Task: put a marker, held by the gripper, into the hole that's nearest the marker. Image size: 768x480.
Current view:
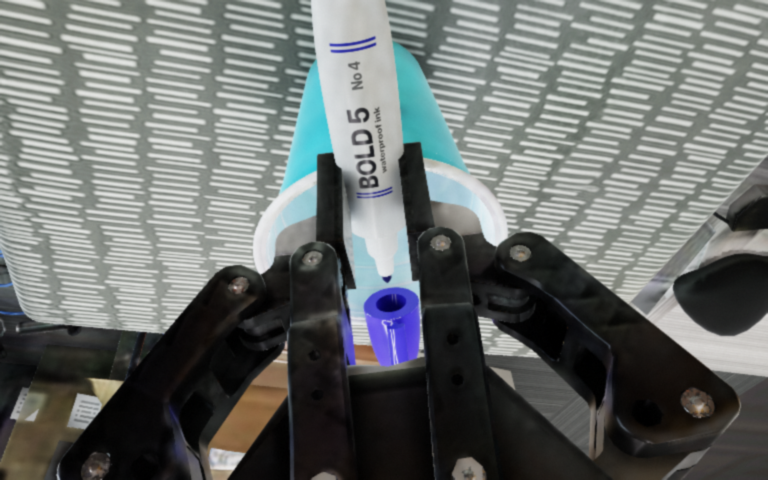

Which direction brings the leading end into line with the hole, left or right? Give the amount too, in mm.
right, 0.3 mm
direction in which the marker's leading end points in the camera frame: [0.09, 0.60, 0.80]
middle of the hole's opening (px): [391, 303]
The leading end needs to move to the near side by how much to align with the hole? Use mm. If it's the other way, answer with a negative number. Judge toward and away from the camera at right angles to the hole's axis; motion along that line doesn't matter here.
2.5
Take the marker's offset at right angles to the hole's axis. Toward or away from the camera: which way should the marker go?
Toward the camera
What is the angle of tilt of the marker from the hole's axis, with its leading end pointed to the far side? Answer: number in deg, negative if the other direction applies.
7
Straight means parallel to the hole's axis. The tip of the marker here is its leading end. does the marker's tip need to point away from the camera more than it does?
no
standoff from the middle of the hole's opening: 10.2 mm
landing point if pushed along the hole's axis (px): [389, 298]
